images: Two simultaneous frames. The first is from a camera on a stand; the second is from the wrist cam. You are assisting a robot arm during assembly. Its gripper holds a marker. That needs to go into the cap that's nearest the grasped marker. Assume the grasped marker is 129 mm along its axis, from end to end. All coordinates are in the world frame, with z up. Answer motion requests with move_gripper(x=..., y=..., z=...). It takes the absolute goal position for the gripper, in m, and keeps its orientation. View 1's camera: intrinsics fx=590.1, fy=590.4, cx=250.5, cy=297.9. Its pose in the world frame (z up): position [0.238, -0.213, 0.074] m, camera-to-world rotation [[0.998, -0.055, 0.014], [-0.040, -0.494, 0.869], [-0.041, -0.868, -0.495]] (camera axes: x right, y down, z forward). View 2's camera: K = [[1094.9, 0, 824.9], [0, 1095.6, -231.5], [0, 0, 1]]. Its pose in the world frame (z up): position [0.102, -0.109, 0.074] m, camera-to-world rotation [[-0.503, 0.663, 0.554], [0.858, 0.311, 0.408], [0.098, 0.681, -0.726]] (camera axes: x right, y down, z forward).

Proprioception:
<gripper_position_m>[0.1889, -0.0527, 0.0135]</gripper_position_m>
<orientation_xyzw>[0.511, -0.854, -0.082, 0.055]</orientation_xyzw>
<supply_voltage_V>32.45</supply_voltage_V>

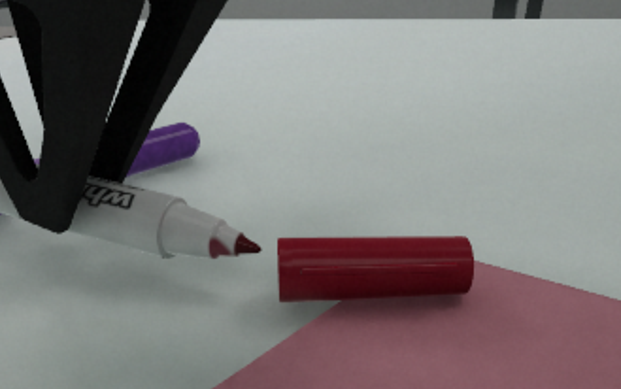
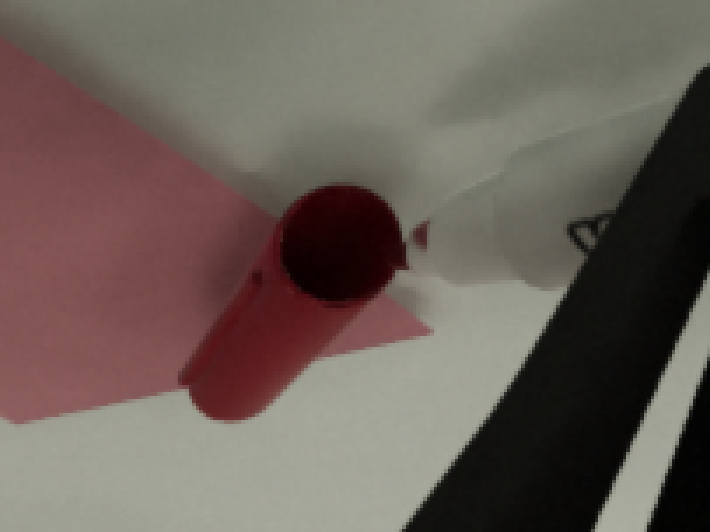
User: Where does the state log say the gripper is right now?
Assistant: [0.1889, -0.0527, 0.0135]
